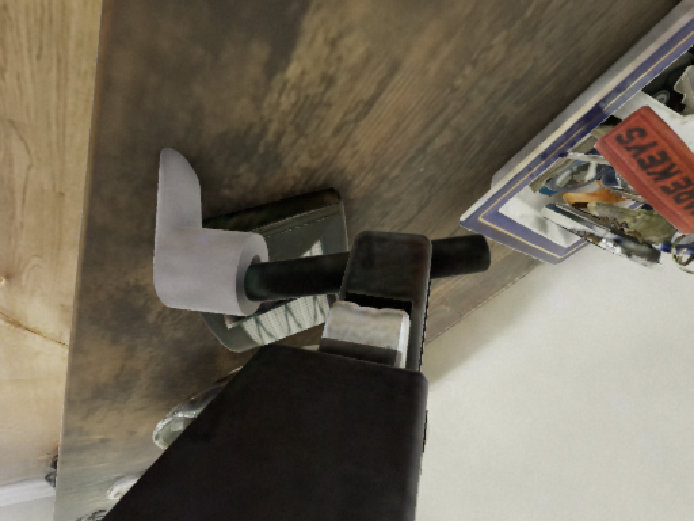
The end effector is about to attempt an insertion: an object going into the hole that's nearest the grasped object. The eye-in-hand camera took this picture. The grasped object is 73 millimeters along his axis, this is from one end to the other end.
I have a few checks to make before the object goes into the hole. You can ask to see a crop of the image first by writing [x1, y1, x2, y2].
[200, 220, 390, 410]
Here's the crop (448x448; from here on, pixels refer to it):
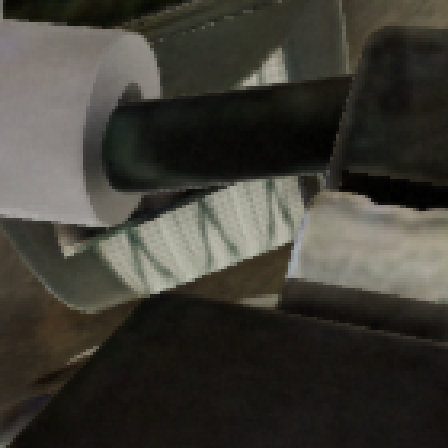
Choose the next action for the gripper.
Tilt the object's back end 13° down in the image and 3° farther from the camera, pivoting on its leading end. Shift the object 3.1 mm up in the image and 8.6 mm farther from the camera. Then push it straight in.
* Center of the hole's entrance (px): [126, 129]
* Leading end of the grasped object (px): [112, 150]
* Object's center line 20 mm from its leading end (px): [256, 131]
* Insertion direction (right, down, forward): [-0.99, -0.09, 0.12]
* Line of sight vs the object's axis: 65°
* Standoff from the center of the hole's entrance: 1.9 mm
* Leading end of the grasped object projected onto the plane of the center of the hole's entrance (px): [99, 148]
